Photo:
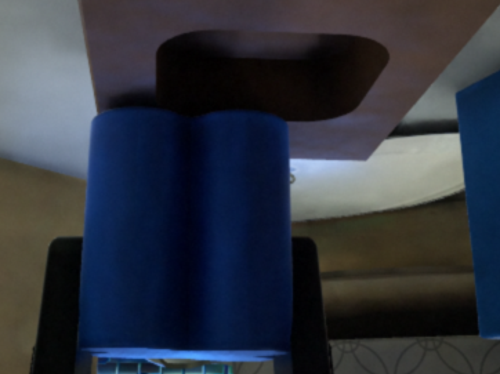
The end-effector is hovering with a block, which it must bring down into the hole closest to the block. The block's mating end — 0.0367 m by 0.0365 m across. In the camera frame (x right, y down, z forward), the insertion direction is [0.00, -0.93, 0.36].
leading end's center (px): (187,140)
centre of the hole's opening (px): (265,82)
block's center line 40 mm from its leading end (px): (185,354)
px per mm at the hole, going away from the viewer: 2.3
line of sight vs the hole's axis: 67 degrees
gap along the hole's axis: 0.0031 m
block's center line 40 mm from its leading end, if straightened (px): (184,354)
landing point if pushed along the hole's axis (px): (188,125)
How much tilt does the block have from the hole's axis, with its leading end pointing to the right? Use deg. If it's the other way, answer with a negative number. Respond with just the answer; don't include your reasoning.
0
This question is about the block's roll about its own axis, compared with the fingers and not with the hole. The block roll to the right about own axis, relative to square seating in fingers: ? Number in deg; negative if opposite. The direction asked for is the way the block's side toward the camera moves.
1
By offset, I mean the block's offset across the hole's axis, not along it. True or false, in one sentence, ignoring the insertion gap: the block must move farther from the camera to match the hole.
False, it must not move farther from the camera.
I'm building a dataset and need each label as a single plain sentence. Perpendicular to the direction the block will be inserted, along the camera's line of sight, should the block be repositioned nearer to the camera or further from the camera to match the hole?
It should be repositioned nearer to the camera.
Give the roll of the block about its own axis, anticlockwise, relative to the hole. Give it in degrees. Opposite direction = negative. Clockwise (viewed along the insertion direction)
0
